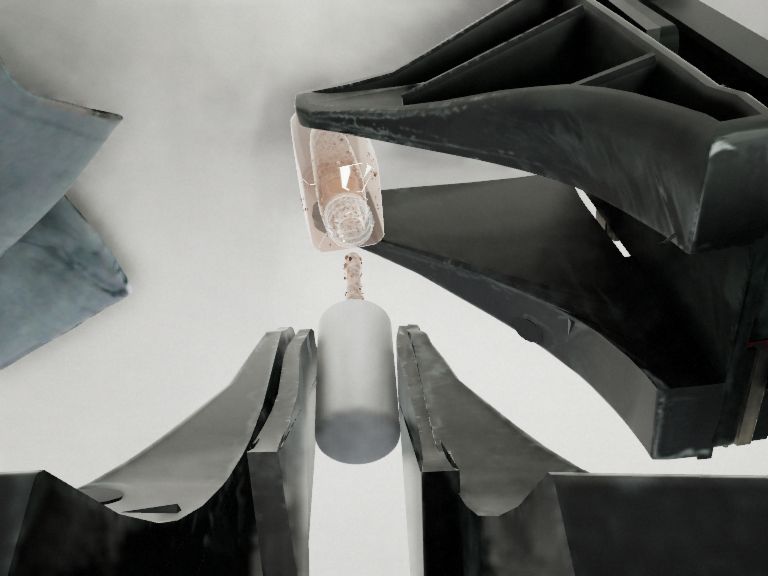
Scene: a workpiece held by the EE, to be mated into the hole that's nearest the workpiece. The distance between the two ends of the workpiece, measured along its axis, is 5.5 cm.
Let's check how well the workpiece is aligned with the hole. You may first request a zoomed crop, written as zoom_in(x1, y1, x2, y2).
zoom_in(270, 180, 440, 350)
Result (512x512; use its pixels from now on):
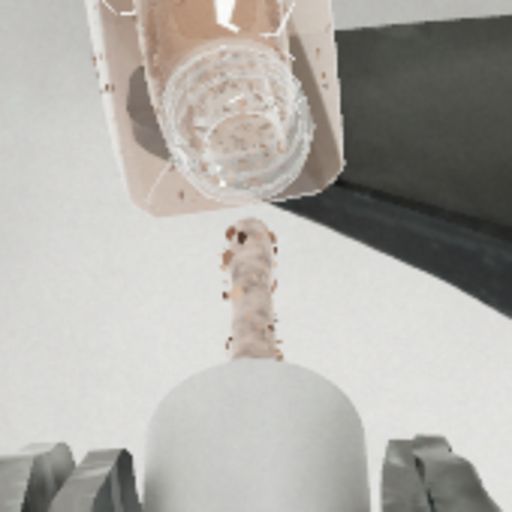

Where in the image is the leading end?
(248, 234)

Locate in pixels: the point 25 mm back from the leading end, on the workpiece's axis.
(254, 448)

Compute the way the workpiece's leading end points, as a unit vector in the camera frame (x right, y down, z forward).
[-0.05, -0.60, 0.80]

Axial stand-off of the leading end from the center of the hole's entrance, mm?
13.8 mm

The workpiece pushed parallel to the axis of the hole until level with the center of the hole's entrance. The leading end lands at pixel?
(225, 145)

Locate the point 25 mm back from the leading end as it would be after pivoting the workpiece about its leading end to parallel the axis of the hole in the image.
(297, 430)

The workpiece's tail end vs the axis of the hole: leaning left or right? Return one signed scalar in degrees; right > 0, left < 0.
-7.1

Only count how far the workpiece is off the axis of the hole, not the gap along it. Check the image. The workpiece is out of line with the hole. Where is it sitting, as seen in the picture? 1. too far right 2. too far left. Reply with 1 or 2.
2

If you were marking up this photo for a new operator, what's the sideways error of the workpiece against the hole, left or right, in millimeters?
Left, 1.4 mm

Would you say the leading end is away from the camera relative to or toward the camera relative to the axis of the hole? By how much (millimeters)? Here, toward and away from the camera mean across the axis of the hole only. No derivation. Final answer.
Toward, 0.8 mm

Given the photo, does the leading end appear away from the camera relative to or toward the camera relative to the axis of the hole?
Toward
